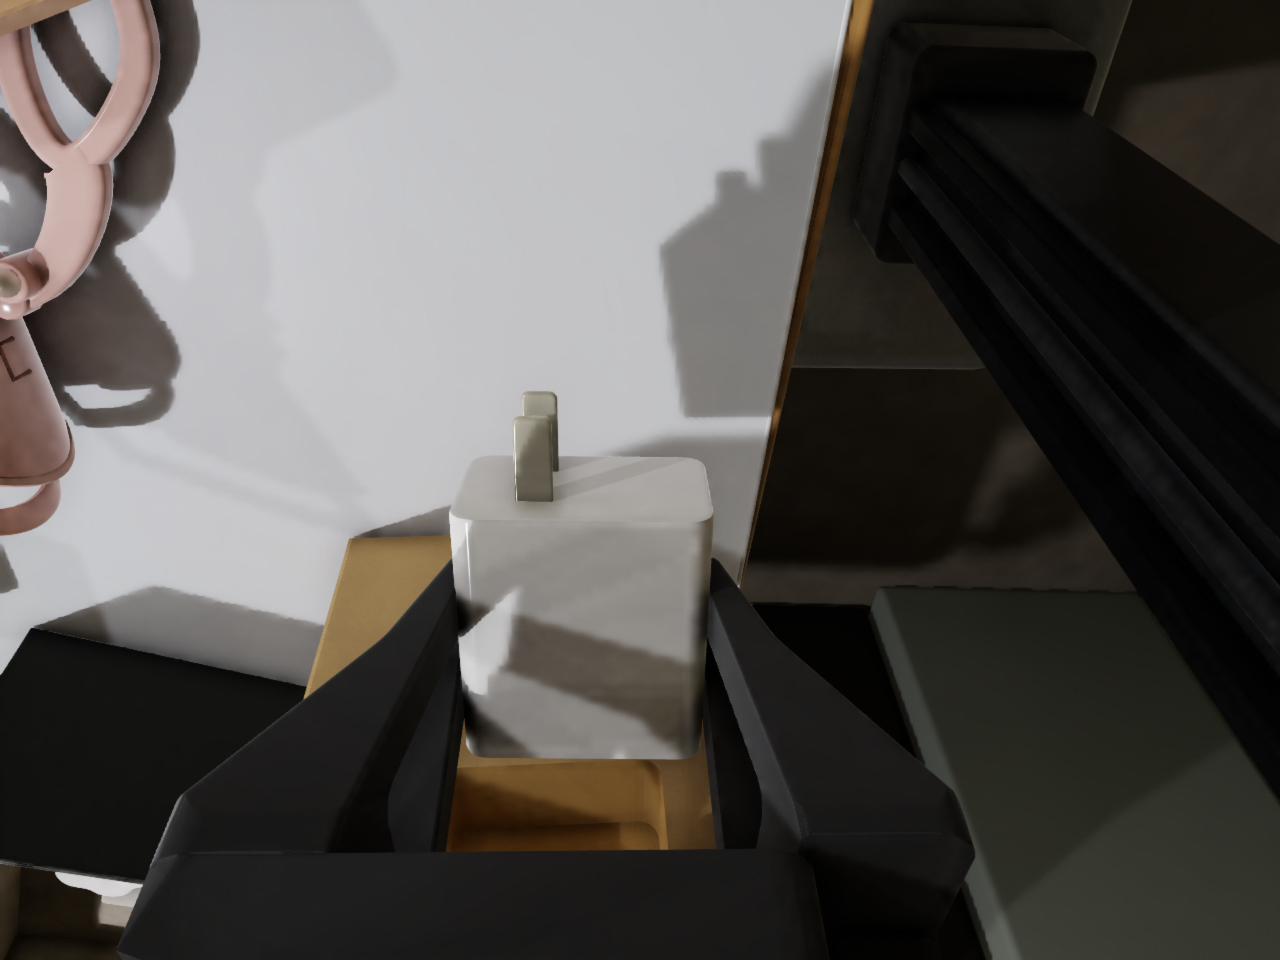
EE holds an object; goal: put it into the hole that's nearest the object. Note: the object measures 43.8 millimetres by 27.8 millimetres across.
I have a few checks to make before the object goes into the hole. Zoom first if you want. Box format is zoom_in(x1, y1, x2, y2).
zoom_in(110, 170, 900, 960)
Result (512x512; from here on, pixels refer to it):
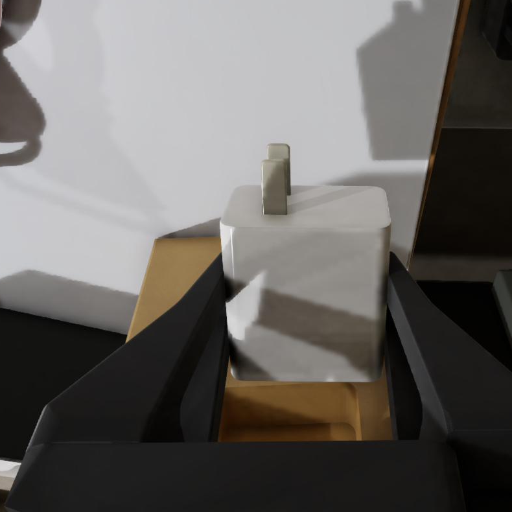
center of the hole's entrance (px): x=284, y=427
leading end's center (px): x=308, y=351
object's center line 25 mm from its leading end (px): x=308, y=281
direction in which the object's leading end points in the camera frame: [-0.02, 0.91, 0.41]
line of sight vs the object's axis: 51.7°
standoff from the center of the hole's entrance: 22.3 mm
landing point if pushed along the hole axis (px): x=310, y=394
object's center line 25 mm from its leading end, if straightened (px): x=306, y=295
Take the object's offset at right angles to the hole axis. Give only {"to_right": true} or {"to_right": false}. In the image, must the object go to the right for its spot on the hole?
{"to_right": false}
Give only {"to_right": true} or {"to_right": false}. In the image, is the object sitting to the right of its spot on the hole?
{"to_right": true}
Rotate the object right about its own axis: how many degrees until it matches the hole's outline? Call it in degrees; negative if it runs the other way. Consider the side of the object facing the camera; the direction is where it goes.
3.2
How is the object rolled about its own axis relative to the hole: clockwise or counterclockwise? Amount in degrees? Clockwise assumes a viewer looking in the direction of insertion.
3.2° clockwise
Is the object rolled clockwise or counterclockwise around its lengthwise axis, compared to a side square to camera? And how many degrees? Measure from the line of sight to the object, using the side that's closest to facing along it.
2.9° clockwise
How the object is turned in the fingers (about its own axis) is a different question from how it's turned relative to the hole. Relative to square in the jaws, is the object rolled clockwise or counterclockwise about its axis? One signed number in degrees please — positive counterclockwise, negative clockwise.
-1.6
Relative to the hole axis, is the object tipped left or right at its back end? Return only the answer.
right
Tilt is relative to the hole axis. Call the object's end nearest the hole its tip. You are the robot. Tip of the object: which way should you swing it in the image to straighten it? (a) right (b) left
a
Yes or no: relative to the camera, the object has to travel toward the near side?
Yes
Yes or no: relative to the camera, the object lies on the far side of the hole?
Yes
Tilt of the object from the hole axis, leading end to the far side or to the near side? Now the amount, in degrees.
13.9° to the near side
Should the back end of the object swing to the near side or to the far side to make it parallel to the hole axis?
near side
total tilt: 14.1°
